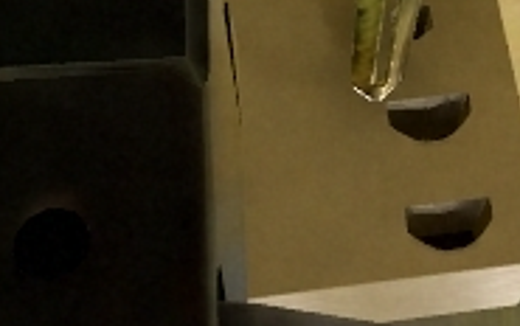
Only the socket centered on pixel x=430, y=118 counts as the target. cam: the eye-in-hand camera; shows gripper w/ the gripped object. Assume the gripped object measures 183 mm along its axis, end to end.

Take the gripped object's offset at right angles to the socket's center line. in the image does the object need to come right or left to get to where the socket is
right
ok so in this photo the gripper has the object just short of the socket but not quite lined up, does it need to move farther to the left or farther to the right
farther to the right
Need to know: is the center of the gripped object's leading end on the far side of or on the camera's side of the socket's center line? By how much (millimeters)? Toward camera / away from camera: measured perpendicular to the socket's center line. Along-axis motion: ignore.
1.1 mm to the far side
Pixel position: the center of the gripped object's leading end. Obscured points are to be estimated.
x=377, y=99
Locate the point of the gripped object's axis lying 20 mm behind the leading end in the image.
x=382, y=58
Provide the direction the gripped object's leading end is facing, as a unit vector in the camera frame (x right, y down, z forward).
[0.04, 0.39, 0.92]
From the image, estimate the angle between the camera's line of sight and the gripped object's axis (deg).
20
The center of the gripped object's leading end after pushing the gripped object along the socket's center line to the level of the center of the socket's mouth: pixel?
x=376, y=101
